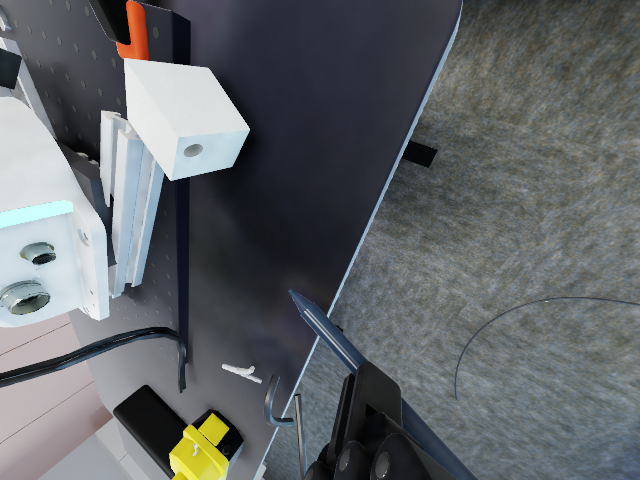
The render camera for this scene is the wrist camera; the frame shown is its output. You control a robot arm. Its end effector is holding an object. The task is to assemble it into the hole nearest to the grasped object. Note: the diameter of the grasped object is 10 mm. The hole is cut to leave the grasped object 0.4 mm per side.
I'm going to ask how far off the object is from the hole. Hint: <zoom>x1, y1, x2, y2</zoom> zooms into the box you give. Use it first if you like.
<zoom>90, 80, 400, 390</zoom>
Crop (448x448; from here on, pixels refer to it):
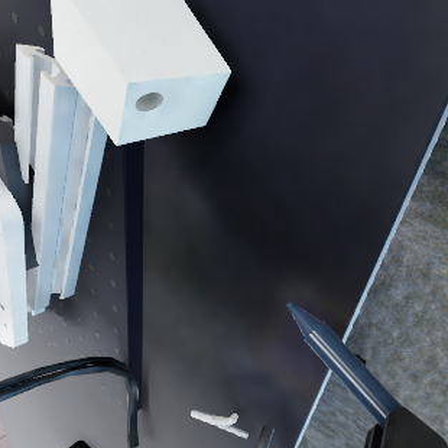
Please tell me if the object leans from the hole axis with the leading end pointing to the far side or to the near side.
Far side
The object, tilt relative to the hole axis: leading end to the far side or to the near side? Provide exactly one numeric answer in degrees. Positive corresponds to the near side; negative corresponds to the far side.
-18.1
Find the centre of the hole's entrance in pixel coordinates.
(149, 102)
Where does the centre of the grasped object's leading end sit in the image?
(288, 302)
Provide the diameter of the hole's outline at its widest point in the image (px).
30 px
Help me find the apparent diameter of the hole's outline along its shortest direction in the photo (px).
17 px
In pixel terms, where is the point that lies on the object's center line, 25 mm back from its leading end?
(333, 351)
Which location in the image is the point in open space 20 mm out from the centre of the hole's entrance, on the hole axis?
(179, 146)
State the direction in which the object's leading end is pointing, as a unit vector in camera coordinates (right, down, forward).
[-0.70, -0.67, 0.24]
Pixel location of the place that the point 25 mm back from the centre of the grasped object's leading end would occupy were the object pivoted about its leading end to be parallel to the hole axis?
(324, 355)
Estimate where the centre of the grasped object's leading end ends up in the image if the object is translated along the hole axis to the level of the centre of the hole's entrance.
(150, 102)
